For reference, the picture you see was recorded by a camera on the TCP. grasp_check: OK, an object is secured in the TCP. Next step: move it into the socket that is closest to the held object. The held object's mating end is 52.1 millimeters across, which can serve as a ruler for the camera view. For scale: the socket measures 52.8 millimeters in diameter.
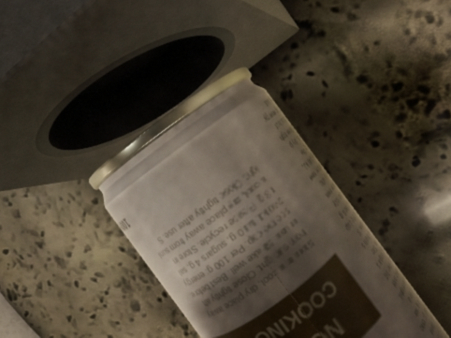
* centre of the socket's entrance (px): [141, 95]
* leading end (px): [168, 123]
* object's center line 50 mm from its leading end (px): [280, 274]
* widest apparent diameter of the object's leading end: 195 px
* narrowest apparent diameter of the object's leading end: 16 px
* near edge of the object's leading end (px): [166, 114]
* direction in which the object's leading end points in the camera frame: [-0.60, -0.80, 0.01]
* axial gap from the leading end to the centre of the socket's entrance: 11 mm
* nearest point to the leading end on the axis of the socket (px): [160, 128]
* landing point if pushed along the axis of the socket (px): [149, 91]
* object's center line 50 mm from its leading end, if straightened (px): [269, 288]

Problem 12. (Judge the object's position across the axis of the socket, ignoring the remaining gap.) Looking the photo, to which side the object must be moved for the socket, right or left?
Left

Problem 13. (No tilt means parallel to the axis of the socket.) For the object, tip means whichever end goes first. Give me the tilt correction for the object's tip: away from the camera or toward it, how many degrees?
Away from the camera, 10.5°

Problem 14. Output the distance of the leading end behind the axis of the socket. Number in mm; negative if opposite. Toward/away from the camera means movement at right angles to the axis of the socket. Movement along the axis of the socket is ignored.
0

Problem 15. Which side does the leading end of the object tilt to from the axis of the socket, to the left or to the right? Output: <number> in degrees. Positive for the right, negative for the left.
-5.1
